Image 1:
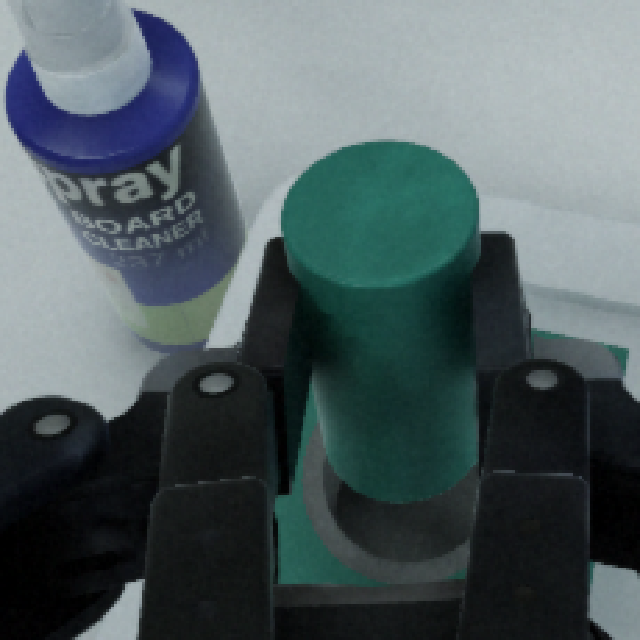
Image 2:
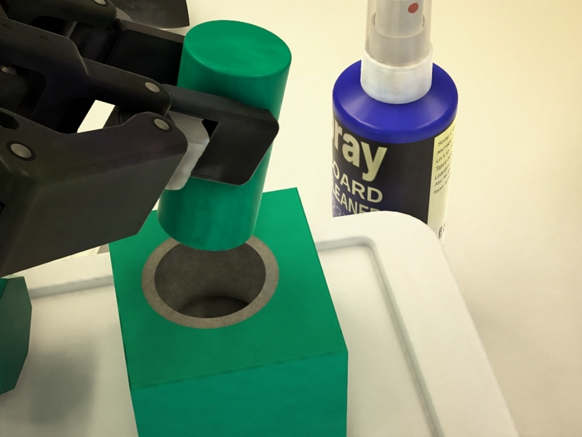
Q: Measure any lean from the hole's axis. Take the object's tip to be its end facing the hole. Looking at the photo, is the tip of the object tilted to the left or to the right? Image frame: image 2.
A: To the left.
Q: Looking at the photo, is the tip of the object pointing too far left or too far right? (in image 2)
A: It's pointing too far left.
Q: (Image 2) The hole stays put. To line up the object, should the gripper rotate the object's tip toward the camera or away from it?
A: Rotate the tip 6° away from the camera.
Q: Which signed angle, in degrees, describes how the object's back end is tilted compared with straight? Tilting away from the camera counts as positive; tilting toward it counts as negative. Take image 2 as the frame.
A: +6°
